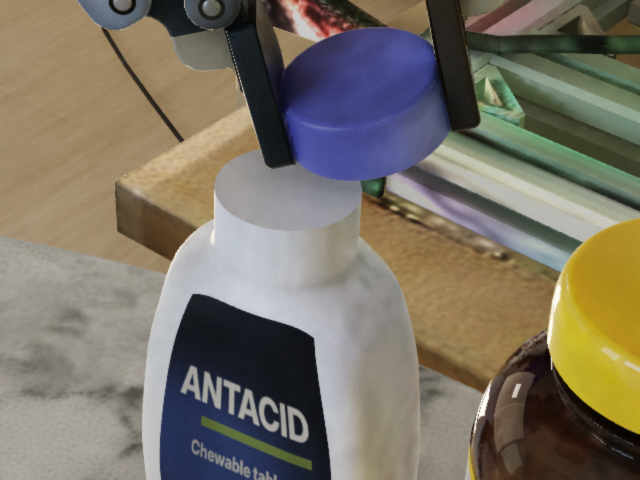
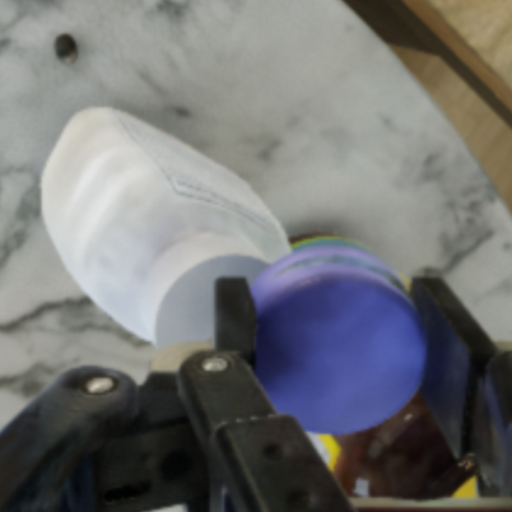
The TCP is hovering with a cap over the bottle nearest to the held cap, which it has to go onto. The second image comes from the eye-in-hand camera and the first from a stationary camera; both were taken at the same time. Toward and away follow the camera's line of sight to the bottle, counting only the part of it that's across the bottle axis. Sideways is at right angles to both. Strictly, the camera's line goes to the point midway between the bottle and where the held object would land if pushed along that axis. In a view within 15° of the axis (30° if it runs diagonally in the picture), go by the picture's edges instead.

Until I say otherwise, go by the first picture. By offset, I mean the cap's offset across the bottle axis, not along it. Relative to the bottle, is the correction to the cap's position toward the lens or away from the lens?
Toward the lens
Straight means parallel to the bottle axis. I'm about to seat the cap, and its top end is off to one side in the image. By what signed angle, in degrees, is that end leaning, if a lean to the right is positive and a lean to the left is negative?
-14.7°
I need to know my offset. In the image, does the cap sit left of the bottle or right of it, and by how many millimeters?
Right of it, 19 mm
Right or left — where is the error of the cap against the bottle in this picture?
Right
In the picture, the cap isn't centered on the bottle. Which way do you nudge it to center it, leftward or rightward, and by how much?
Leftward, 19 mm
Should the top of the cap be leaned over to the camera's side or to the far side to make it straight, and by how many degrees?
To the far side, 6.5 degrees.
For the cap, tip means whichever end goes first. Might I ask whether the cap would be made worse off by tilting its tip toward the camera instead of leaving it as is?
No
